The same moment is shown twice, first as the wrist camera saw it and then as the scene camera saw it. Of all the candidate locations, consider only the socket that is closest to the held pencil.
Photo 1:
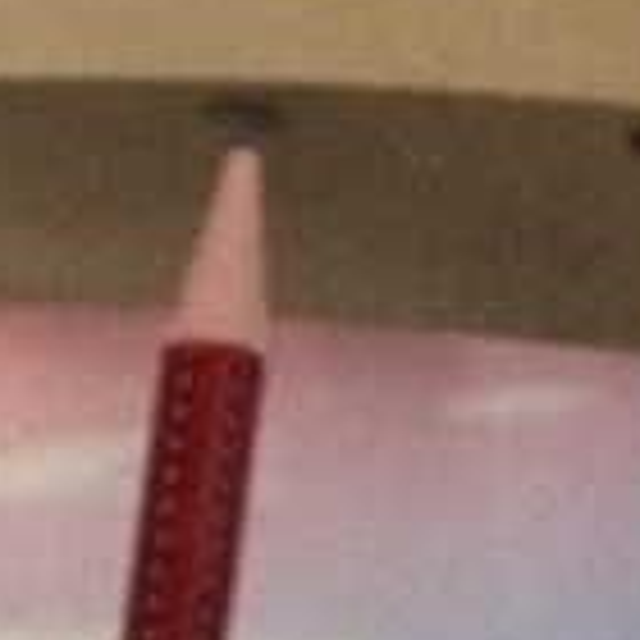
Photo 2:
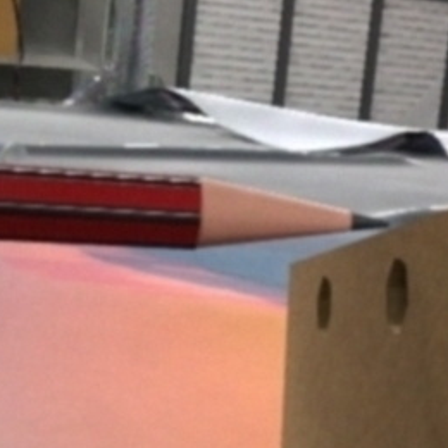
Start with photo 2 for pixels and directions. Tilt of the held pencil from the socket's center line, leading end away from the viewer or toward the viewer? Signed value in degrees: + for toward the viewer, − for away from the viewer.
0

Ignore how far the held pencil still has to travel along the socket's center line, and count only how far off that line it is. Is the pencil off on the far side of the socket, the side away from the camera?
No

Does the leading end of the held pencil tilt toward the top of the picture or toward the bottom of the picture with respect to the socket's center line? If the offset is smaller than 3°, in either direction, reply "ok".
ok

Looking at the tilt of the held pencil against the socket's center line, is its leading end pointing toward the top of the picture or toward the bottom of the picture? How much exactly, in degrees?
1° up
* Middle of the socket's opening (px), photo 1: x=246, y=115
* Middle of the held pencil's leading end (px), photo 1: x=251, y=102
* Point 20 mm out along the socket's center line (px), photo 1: x=209, y=364
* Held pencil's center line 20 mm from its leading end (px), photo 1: x=213, y=366
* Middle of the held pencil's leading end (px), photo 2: x=389, y=224
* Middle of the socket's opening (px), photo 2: x=396, y=295
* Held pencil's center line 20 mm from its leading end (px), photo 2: x=185, y=212
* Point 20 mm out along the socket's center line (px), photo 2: x=197, y=285
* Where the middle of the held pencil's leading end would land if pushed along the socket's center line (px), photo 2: x=405, y=225
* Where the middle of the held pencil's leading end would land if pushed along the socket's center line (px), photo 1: x=254, y=80
